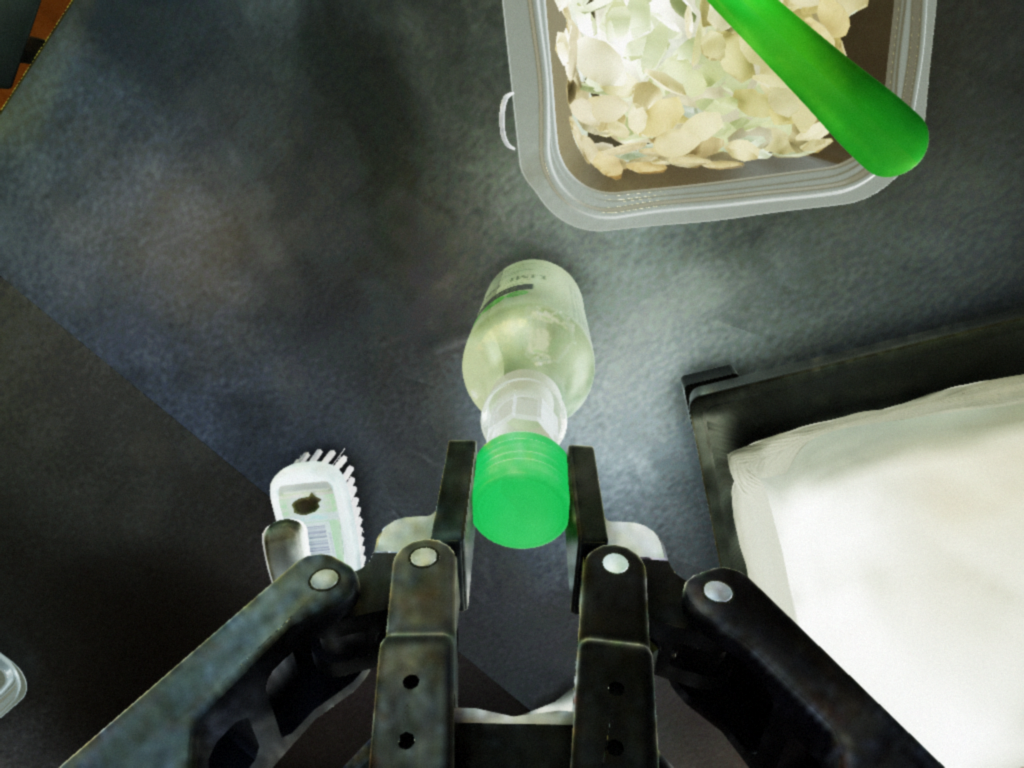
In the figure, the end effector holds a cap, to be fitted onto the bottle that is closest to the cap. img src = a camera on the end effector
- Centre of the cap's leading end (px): (522, 467)
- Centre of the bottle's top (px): (521, 447)
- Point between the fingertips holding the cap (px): (520, 471)
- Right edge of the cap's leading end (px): (570, 471)
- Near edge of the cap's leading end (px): (525, 427)
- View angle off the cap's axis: 37.3°
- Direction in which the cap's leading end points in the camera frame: [0.05, -0.50, 0.86]
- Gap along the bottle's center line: 4.9 mm
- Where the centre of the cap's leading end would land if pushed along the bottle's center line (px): (523, 459)
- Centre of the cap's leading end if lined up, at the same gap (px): (520, 455)
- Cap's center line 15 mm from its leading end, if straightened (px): (520, 496)
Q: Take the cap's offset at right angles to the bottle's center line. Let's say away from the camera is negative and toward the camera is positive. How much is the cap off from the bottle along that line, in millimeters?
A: -3.5 mm
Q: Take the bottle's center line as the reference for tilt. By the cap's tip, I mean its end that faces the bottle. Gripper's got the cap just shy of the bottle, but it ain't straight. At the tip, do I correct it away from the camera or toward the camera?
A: Away
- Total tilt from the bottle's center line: 9.9°
